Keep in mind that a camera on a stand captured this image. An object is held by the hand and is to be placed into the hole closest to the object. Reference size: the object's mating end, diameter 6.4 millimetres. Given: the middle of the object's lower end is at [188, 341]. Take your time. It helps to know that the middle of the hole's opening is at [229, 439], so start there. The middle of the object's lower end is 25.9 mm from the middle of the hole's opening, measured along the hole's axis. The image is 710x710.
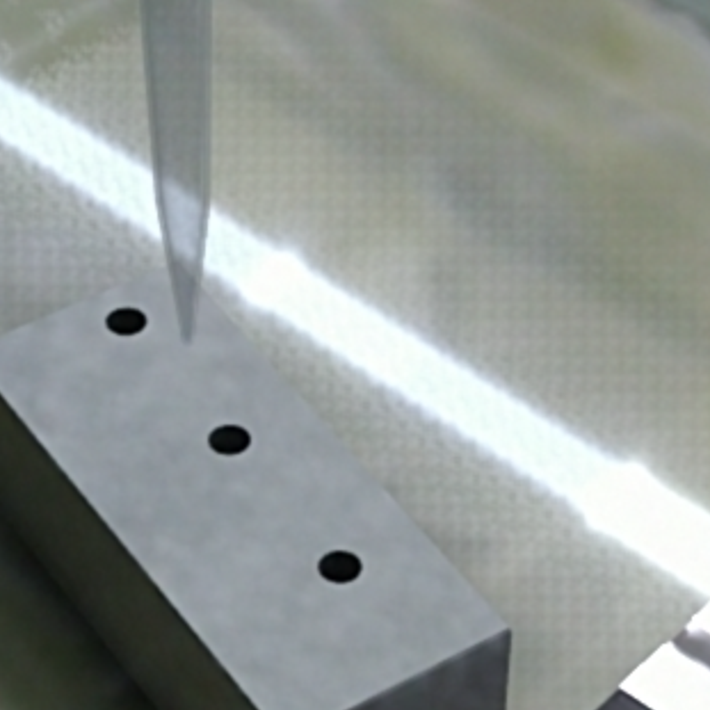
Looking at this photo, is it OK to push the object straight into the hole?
No. Swing the object's tail end 9° farther from the camera, pivoting on its bottom. Move the object 6 mm right and 3 mm farther from the camera. Then guide it straight in.
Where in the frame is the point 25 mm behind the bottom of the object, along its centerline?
[184, 243]
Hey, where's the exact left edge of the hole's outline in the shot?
[207, 440]
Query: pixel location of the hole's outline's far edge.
[229, 424]
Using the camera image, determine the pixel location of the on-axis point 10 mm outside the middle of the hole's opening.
[229, 396]
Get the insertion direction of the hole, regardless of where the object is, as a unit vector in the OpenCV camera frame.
[-0.05, 0.73, 0.68]
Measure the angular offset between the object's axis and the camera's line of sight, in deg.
37
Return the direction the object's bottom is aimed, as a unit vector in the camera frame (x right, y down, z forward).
[-0.05, 0.61, 0.79]
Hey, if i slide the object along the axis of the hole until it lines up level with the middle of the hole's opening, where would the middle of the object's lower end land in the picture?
[190, 455]
